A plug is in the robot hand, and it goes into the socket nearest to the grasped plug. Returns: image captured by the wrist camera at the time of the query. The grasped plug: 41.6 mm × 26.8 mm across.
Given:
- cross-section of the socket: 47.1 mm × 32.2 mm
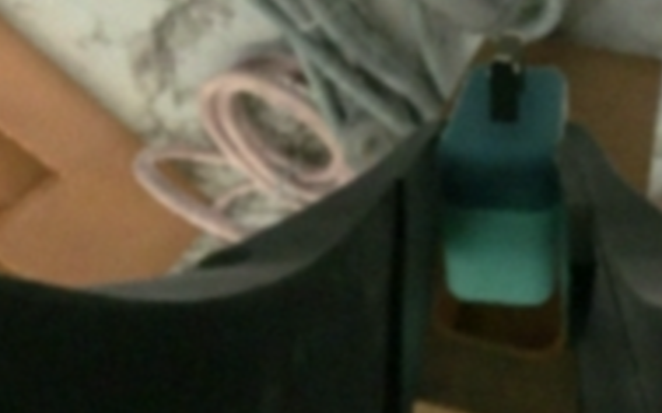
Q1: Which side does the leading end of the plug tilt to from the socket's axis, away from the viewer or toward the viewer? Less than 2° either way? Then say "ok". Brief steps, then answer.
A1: Leading end at (509, 243)
50 mm back along its center line: (507, 89)
If it were straight, that would be at (509, 110)
The difference has a component of 22.9 px away from the viewer
At about 2.96 px/mm, that's 22.9 / 2.96 = 7.7 mm
Its back end leans asin(7.7 / 50) = 9° that way, so its leading end points toward the viewer
Final answer: toward
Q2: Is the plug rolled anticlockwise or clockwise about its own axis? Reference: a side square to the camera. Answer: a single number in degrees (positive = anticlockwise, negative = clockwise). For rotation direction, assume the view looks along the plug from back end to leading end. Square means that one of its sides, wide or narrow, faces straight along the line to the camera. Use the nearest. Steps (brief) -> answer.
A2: Across its leading end, its midline runs from (464, 240) to (555, 247)
Square to the camera, that would run from (463, 245) to (555, 241)
So it's rolled about 8° clockwise
Final answer: -8
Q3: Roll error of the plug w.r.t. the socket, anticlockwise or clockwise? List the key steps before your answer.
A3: Across its leading end, its midline runs from (464, 240) to (555, 247)
Matched to the socket, that would run from (466, 235) to (554, 252)
So it's rolled about 9° anticlockwise
Final answer: anticlockwise
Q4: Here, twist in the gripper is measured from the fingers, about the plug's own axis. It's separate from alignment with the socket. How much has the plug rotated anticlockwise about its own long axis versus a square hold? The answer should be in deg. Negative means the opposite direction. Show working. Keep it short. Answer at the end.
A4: Across its leading end, its midline runs from (464, 240) to (555, 247)
Square in the fingers, that would run from (463, 243) to (555, 244)
So it's rolled about 5° clockwise
Final answer: -5
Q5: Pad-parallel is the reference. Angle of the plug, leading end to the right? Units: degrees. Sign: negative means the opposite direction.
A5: -1
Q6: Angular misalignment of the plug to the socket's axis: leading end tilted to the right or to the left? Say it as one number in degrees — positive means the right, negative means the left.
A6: 1
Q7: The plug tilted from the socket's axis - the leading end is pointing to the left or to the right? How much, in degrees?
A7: right, 1°
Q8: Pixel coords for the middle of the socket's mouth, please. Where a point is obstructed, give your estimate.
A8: (517, 258)
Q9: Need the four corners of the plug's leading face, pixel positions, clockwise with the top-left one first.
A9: (477, 190), (559, 196), (549, 310), (447, 302)
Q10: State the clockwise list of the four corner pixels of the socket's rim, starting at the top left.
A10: (488, 181), (589, 203), (554, 357), (429, 324)
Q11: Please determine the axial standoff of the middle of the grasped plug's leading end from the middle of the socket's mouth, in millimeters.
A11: 4.4 mm
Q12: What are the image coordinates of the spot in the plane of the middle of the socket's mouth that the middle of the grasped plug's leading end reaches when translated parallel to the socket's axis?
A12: (509, 252)
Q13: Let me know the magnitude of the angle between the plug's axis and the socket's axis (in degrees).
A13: 9°
